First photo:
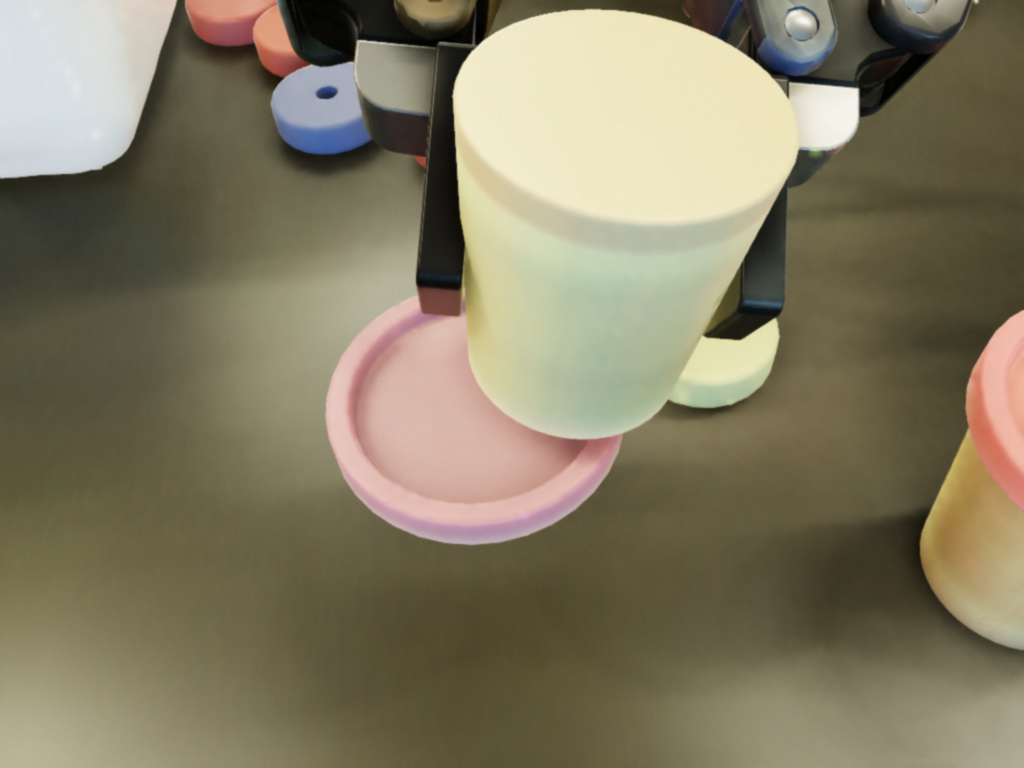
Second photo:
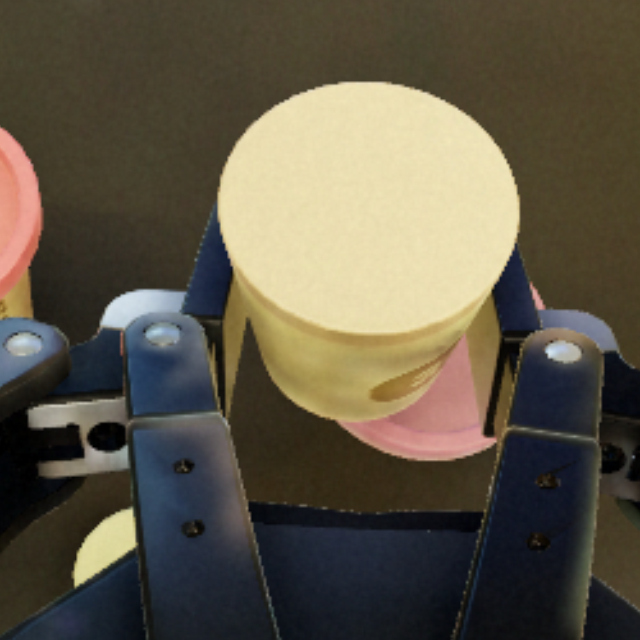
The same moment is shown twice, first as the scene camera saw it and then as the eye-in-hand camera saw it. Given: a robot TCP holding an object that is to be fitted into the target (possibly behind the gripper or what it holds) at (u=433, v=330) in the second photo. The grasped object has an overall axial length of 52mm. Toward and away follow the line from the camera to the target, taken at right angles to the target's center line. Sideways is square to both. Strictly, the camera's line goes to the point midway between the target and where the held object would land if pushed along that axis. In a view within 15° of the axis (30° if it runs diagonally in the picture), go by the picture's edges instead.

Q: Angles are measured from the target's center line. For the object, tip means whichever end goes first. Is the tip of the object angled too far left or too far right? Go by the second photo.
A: Too far right
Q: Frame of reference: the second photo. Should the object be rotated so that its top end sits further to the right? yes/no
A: yes
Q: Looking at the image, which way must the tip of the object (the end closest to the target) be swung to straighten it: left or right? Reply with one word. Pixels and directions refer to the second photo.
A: left
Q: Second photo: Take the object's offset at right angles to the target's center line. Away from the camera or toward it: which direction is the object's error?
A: Toward the camera.
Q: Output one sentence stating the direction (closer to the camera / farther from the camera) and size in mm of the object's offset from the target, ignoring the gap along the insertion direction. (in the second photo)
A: The object is 11.9 mm closer to the camera.
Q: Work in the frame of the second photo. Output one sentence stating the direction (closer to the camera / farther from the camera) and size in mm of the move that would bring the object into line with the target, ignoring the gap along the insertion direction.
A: Move it 11.9 mm farther from the camera.
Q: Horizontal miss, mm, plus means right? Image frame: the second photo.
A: -13.9 mm
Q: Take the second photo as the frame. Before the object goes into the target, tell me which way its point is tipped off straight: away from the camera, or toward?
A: Away
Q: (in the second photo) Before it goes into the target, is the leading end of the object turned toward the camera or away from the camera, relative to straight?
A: away
